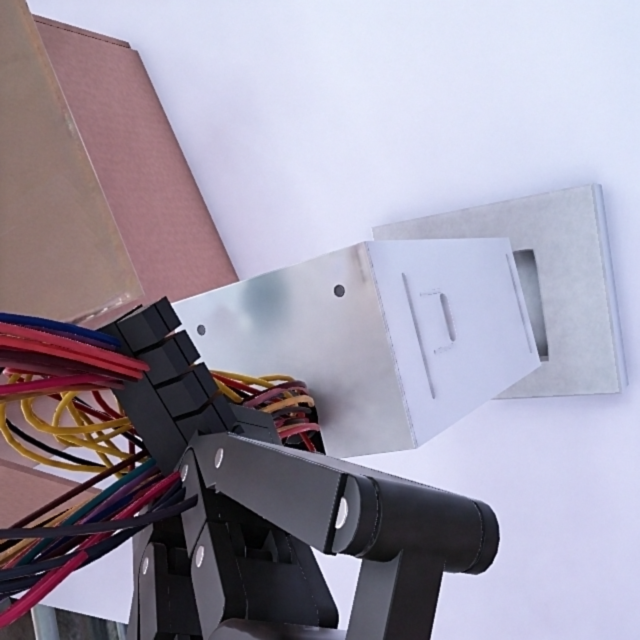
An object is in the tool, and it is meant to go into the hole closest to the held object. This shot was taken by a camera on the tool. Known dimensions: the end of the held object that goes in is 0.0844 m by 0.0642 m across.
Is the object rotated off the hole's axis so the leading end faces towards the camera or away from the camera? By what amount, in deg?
0°
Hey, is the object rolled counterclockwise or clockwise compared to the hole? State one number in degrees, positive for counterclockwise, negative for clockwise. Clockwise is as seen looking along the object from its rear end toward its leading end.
6
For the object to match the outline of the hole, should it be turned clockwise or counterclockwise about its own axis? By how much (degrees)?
clockwise, 6°
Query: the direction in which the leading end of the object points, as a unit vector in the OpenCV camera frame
[0.52, -0.11, 0.85]
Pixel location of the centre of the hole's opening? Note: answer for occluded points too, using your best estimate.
[470, 313]
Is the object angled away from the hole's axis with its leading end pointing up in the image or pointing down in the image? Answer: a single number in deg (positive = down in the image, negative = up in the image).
1
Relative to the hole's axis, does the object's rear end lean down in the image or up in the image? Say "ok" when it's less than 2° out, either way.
ok
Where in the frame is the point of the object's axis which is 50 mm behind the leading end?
[405, 331]
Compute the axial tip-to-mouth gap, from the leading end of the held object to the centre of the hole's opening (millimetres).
75.3 mm
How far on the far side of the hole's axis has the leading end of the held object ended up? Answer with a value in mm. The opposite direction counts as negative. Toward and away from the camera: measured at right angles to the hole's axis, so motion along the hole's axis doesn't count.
-13.3
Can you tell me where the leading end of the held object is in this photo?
[445, 319]
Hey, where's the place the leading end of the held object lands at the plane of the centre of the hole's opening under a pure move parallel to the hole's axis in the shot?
[490, 304]
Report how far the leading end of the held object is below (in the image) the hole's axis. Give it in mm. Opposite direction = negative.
-0.9
